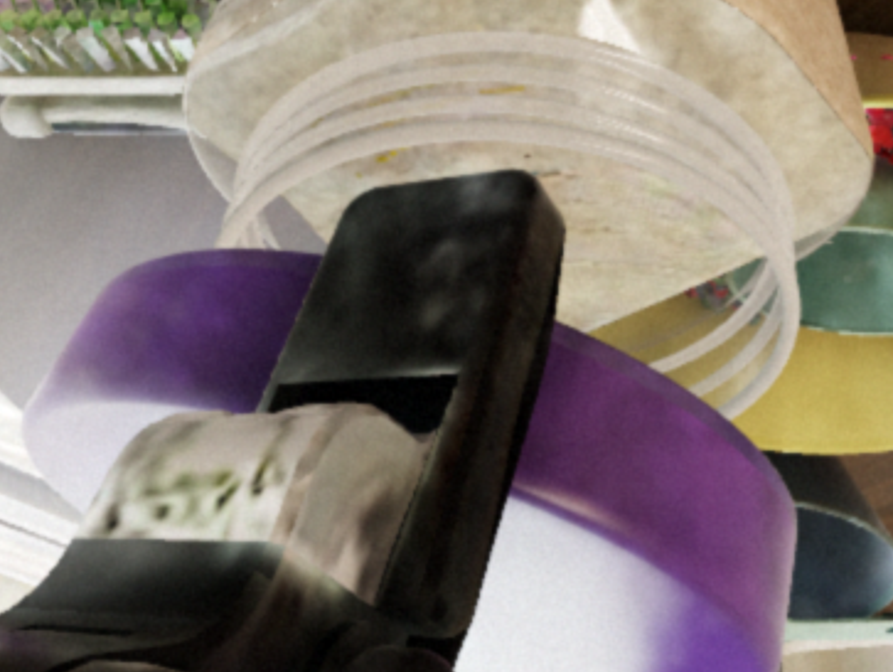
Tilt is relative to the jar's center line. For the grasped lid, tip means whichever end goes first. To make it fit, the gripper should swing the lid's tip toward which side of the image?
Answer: Left

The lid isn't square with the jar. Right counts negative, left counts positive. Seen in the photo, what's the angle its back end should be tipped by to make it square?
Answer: -11.2°

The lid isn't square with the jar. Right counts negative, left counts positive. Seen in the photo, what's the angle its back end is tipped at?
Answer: 11.2°

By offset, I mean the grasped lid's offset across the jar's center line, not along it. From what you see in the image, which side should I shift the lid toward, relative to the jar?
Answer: The right

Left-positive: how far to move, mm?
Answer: -7.6 mm

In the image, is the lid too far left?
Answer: Yes

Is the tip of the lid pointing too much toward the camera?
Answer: Yes
